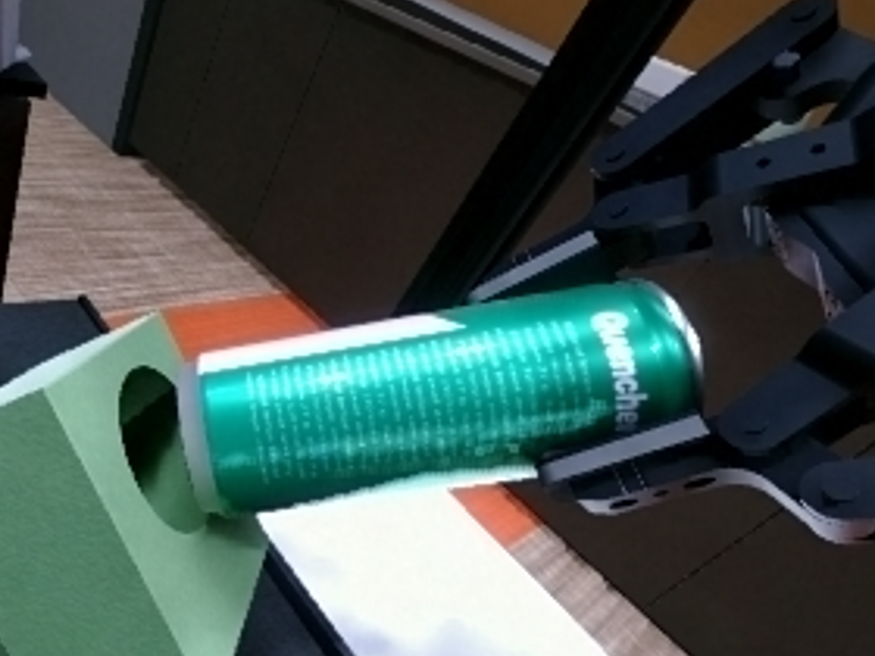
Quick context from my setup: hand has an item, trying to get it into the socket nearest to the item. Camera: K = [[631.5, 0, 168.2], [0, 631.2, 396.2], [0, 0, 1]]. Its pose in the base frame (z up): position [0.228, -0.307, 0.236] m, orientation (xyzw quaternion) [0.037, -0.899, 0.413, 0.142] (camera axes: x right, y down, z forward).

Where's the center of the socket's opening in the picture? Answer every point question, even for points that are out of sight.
[169, 447]
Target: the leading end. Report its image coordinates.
[191, 438]
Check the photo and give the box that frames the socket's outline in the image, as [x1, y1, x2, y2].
[118, 365, 212, 533]
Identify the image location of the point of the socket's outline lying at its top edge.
[141, 365]
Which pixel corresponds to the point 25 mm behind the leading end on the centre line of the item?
[269, 426]
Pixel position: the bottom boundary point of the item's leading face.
[203, 511]
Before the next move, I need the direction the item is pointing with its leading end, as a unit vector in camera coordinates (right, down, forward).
[-0.97, 0.16, 0.16]
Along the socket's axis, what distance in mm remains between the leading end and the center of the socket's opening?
9 mm
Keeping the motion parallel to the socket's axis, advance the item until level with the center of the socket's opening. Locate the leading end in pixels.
[169, 446]
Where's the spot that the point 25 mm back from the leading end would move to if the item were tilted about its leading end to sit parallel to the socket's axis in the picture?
[262, 414]
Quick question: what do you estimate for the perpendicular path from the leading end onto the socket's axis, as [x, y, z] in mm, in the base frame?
[-0.2, 0.2, -0.2]
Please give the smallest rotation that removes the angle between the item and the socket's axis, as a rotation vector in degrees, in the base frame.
[-2, 18, -5]
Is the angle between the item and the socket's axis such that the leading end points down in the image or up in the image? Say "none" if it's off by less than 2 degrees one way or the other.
up
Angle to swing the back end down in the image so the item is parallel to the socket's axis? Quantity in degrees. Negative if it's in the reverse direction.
-10.0
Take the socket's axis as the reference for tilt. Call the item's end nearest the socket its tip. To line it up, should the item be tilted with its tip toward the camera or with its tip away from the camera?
Tilt it 16.5° with its tip away from the camera.
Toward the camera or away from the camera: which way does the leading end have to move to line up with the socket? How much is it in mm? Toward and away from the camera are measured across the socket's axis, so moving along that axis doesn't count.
Hard to tell from this view: somewhere between 5 mm toward and 5 mm away. I'd look again from closer, or from another side.
